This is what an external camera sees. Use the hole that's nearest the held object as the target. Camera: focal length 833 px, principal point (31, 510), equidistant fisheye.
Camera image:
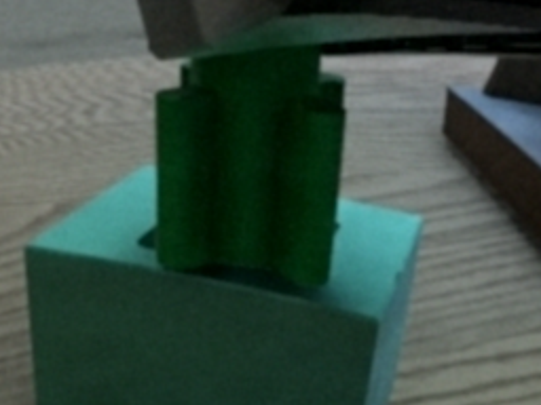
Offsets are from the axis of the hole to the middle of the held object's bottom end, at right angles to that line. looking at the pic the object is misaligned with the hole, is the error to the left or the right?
to the right

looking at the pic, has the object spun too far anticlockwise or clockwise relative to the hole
anticlockwise

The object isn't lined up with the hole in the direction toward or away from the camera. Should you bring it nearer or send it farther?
Farther
